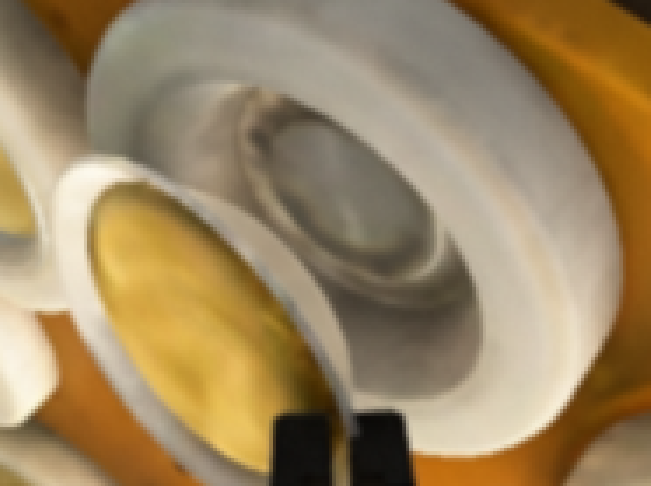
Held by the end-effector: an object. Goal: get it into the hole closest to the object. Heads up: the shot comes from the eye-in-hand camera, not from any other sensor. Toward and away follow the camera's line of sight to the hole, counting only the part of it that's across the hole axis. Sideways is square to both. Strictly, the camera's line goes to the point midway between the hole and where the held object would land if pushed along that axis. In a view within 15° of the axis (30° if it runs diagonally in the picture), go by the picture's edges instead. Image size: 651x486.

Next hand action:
Tilt the object's rear end 8 degrees to the right, pivoting on its leading end. Move the object 6.6 mm toward the viewer. Then guide it straight in.
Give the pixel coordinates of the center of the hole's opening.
(305, 255)
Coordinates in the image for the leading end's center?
(249, 310)
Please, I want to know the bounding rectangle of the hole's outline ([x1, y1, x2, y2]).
[152, 84, 480, 401]
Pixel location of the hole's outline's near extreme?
(391, 164)
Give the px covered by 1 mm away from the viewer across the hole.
3.0
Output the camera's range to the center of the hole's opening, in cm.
20.0 cm
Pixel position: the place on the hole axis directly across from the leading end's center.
(263, 298)
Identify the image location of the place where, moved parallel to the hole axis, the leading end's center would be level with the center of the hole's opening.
(290, 268)
